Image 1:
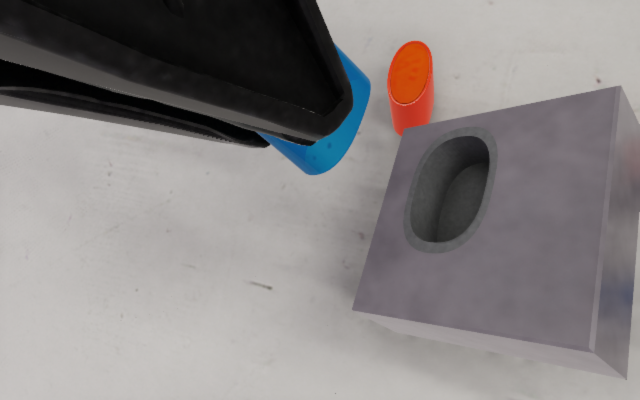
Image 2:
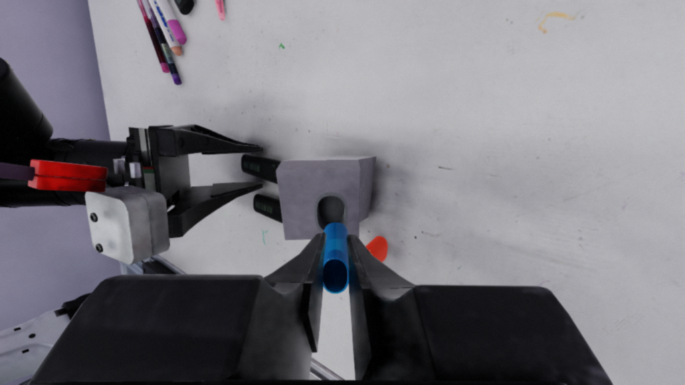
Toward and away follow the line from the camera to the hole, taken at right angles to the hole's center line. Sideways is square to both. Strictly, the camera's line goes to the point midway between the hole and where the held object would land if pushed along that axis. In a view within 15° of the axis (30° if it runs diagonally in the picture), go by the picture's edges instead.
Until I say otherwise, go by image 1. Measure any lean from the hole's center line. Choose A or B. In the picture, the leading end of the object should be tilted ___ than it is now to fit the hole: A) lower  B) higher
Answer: B

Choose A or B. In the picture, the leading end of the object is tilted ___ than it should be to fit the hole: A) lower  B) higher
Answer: A

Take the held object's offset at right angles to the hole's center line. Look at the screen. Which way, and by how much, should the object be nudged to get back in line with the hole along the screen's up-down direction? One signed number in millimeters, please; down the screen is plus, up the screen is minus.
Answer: -6.7 mm
